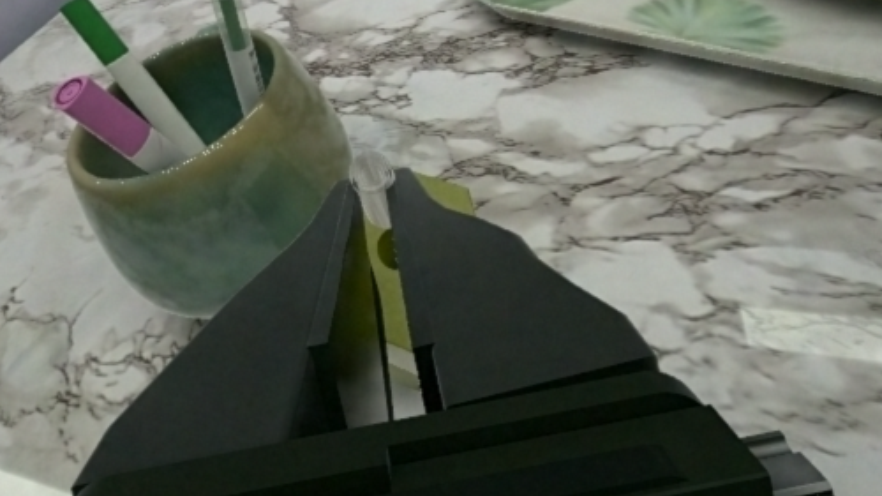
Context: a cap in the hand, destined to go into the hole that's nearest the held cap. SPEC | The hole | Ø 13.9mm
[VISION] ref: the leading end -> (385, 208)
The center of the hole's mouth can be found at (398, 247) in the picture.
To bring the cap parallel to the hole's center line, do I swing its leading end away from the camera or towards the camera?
towards

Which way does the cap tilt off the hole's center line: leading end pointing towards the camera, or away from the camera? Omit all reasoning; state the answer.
away

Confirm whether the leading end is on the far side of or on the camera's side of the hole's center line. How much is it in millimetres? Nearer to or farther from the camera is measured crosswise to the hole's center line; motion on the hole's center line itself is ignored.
camera's side, 1.7 mm

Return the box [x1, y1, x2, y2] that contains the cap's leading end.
[366, 188, 405, 228]

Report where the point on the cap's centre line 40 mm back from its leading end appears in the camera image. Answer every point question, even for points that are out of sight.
(370, 172)

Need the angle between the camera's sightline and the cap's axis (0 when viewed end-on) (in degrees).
11°

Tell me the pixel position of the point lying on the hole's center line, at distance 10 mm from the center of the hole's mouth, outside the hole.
(395, 235)

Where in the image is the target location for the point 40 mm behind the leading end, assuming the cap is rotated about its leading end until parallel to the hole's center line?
(362, 131)

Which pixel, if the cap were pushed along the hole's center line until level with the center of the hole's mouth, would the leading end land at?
(399, 253)
